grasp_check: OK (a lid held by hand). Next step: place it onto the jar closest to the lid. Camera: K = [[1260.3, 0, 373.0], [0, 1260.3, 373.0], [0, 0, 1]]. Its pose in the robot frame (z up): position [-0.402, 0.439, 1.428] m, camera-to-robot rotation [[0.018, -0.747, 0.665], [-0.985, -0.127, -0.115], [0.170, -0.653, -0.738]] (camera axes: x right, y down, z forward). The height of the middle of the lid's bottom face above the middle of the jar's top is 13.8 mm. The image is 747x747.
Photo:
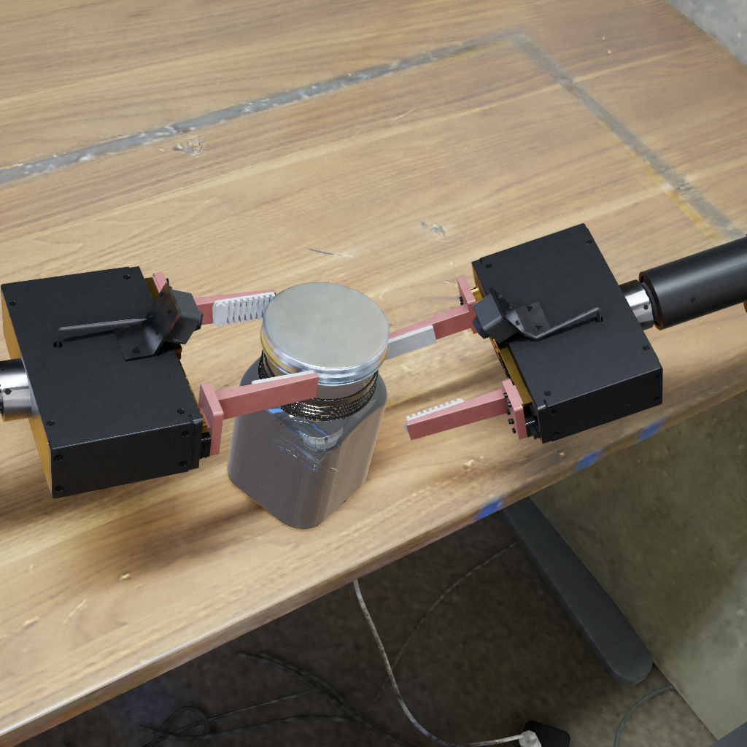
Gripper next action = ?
Tilt the lid's top 3° to the near side, pivoting on its bottom. Then push it straight on.
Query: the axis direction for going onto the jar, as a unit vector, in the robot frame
[0.00, 0.00, -1.00]
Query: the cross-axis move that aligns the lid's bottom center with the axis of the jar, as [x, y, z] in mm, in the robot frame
[-0.3, -1.0, 0.0]
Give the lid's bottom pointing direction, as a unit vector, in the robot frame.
[-0.06, -0.03, -1.00]
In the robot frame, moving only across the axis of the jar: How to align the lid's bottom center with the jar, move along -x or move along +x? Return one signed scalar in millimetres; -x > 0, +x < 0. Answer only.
0.3
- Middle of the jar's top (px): [321, 356]
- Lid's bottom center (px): [323, 341]
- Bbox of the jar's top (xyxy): [264, 313, 378, 400]
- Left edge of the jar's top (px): [264, 344]
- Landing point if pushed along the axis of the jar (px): [320, 355]
